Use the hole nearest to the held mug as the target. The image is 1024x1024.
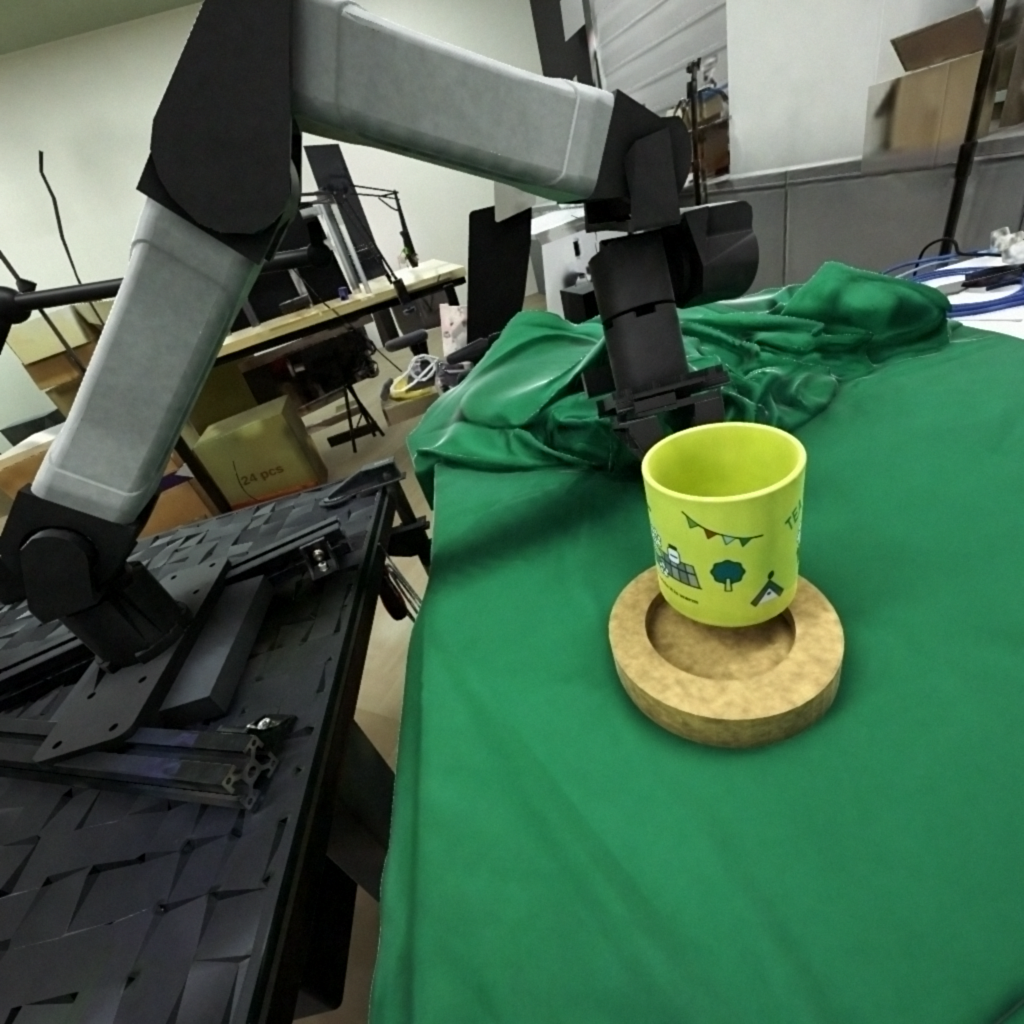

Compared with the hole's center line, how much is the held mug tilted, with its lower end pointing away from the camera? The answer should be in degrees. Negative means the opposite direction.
-1

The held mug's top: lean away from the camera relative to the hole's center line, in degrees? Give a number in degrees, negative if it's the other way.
1

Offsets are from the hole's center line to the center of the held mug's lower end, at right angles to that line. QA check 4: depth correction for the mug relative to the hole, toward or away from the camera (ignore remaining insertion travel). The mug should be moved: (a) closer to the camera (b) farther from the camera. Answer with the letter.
a

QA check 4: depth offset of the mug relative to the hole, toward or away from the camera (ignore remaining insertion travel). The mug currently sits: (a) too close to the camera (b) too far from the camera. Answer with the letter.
b
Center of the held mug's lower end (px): [724, 581]
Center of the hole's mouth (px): [716, 621]
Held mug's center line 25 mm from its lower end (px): [723, 552]
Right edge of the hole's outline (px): [795, 623]
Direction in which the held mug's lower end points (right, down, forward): [0.26, 0.81, 0.53]
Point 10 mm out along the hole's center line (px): [715, 610]

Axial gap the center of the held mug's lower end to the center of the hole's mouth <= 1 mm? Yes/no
No
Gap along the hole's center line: 0.0121 m
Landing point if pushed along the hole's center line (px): [725, 594]
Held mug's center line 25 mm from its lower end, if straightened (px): [723, 552]
